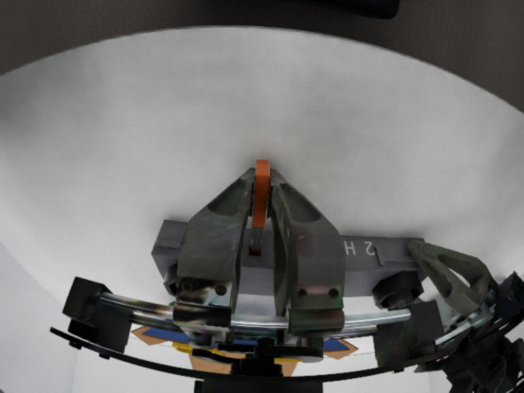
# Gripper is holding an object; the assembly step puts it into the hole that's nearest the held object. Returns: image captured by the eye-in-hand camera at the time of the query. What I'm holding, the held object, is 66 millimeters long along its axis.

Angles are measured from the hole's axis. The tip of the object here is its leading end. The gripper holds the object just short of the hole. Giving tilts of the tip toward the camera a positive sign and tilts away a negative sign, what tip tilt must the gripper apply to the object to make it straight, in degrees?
-8°

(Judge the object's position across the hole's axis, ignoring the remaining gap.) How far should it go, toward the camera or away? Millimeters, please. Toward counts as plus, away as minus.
+1.8 mm
